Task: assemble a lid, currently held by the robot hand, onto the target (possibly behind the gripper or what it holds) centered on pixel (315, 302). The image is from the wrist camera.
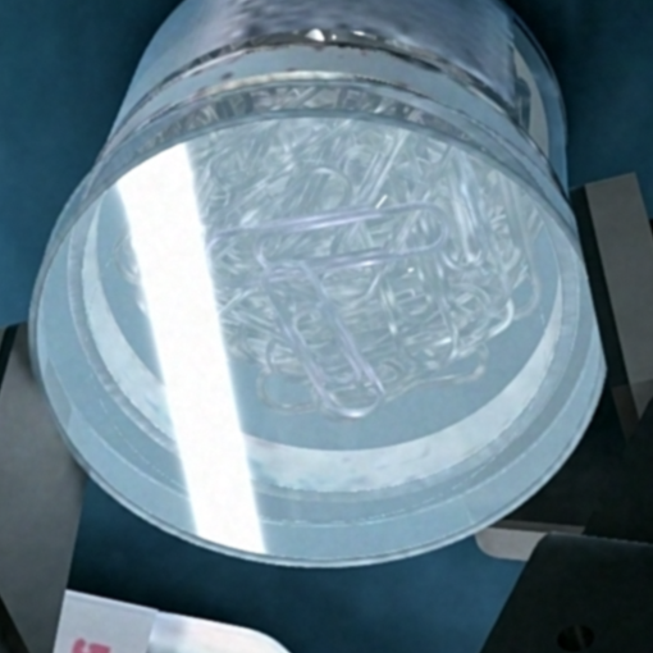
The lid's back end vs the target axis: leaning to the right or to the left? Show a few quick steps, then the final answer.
Leading end at (312, 320)
10 mm back along its center line: (311, 376)
If it were straight, that would be at (303, 371)
The difference has a component of 8.8 px to the right
At about 9.5 px/mm, that's 8.8 / 9.5 = 0.9 mm
Its back end leans asin(0.9 / 10) = 5° that way, so its leading end points to the left
Answer: Right
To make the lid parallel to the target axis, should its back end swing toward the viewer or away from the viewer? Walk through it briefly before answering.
Leading end at (312, 320)
10 mm back along its center line: (311, 376)
If it were straight, that would be at (303, 371)
The difference has a component of 4.0 px away from the viewer
At about 7.72 px/mm, that's 4.0 / 7.72 = 0.5 mm
Its back end leans asin(0.5 / 10) = 3° that way, so its leading end points toward the viewer
Answer: Toward
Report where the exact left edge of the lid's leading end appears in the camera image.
(39, 288)
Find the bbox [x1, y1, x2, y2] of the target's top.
[68, 70, 581, 502]
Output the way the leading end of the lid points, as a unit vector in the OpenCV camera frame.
[0.12, -0.55, 0.83]
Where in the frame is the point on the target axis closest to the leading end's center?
(312, 320)
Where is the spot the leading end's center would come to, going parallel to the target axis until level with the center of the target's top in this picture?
(315, 302)
